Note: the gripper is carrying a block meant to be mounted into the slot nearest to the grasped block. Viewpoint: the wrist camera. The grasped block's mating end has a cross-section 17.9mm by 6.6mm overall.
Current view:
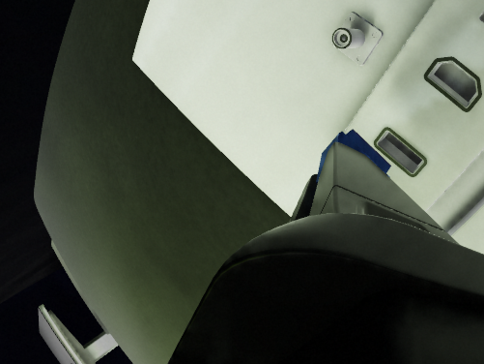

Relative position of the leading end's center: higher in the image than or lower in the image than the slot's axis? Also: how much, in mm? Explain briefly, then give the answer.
Leading end at [366, 153], slot at [400, 152]
Gap along the axis ≈ 29.1 mm
Pushed straight in, it lands at [390, 133]
Its miss has a component of 17.9 px up in the image
Scale that way ≈ 2.33 px/mm
Offset = 17.9 / 2.33 = 7.7 mm
Final answer: higher, 7.7 mm
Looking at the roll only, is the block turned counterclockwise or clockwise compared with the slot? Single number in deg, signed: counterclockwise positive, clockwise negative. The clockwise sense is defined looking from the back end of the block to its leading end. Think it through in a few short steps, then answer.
Across its leading end, its midline runs from [346, 135] to [385, 171]
Matched to the slot, that would run from [345, 137] to [386, 170]
So it's rolled about 6° clockwise
Final answer: -6
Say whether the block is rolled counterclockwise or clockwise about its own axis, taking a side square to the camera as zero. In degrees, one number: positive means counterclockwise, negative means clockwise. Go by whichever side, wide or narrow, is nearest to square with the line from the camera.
-1
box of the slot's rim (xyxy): [377, 130, 423, 173]
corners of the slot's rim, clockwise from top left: [387, 130], [423, 161], [412, 173], [377, 144]
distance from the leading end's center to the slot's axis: 9.0 mm
